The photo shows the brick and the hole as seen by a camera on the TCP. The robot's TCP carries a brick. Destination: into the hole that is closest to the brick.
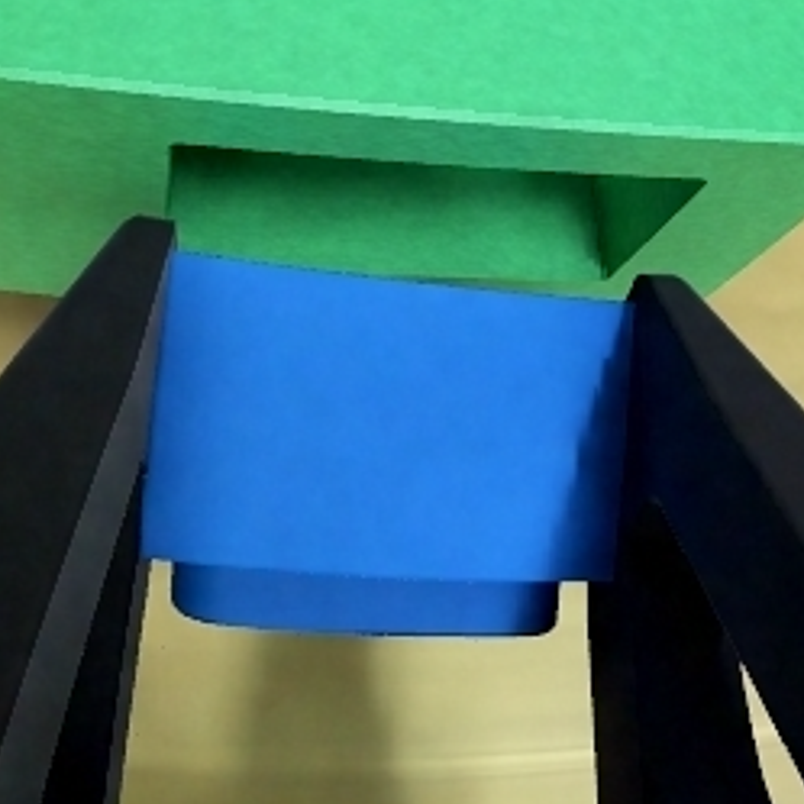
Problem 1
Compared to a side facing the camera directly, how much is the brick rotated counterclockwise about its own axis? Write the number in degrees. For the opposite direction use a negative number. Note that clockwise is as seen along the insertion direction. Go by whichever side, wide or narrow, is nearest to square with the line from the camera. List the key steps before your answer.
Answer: Across its leading end, its midline runs from x=166, y=254 to x=602, y=305
Square to the camera, that would run from x=170, y=257 to x=615, y=303
So it's rolled about 12° clockwise
So: -12
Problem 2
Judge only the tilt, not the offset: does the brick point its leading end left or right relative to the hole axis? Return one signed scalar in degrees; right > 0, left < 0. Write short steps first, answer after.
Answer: Leading end at x=392, y=284
20 mm back along its center line: x=367, y=565
If it were straight, that would be at x=404, y=571
The difference has a component of 39.3 px left
At about 15.12 px/mm, that's 39.3 / 15.12 = 2.6 mm
Its rear end leans asin(2.6 / 20) = 7° that way, so its leading end points right
So: 7
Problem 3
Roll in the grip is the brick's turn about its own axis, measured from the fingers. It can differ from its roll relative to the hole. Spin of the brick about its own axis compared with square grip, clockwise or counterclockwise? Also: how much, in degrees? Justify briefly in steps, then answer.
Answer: Across its leading end, its midline runs from x=166, y=254 to x=602, y=305
Square in the fingers, that would run from x=166, y=255 to x=609, y=304
So it's rolled about 6° clockwise
So: Clockwise, 6°
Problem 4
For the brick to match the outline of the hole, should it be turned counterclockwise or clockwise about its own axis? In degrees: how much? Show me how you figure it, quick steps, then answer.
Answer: Across its leading end, its midline runs from x=166, y=254 to x=602, y=305
Matched to the hole, that would run from x=166, y=254 to x=604, y=305
So it's rolled about 2° clockwise
So: Counterclockwise, 2°
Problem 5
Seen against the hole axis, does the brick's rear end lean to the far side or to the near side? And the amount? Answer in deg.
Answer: Far side, 17°
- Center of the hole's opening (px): x=420, y=226
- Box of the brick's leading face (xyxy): [164, 248, 647, 306]
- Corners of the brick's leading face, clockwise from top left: x=167, y=248, x=647, y=302, x=564, y=306, x=164, y=259
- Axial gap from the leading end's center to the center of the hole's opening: 4.5 mm
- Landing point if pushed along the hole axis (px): x=390, y=225
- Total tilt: 18°
